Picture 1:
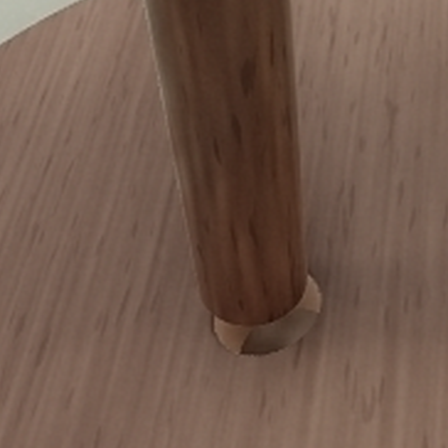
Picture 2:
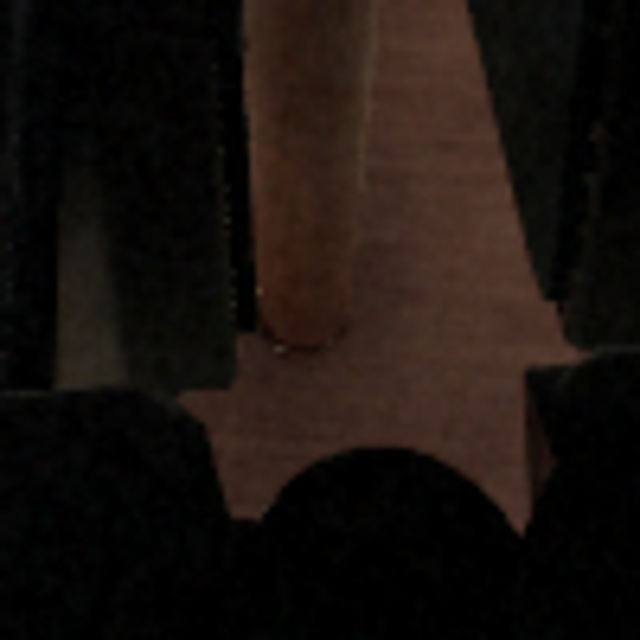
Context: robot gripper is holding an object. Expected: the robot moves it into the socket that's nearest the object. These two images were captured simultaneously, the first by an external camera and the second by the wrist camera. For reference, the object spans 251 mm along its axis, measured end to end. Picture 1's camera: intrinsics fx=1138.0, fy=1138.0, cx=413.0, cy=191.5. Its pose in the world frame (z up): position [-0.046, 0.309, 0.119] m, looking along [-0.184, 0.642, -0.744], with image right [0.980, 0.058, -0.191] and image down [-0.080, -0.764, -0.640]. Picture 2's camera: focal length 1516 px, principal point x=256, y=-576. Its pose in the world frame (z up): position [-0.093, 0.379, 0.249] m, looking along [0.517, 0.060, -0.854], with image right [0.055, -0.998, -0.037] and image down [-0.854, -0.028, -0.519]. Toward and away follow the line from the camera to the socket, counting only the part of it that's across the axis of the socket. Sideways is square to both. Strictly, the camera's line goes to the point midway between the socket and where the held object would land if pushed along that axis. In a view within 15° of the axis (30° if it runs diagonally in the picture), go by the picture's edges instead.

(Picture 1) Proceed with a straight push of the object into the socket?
No. Swing the object's rear end 11.2 degrees to the left and 7.0 degrees away from the viewer, pivoting on its bottom. Shift the object 1 mm away from the viewer. Then guide it straight in.
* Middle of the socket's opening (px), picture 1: x=265, y=305
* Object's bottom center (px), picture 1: x=253, y=283
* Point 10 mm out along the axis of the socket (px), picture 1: x=238, y=252
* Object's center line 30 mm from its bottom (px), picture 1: x=229, y=93
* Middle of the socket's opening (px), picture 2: x=299, y=299
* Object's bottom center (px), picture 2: x=304, y=296
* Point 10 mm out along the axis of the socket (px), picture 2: x=299, y=297
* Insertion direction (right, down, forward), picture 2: [0.04, 0.52, 0.85]
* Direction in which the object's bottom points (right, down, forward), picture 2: [0.02, 0.70, 0.71]
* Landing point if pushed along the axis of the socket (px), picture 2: x=305, y=297
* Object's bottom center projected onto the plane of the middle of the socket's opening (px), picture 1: x=266, y=310
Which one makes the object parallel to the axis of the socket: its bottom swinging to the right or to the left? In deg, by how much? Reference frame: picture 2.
Right, 1.1 degrees
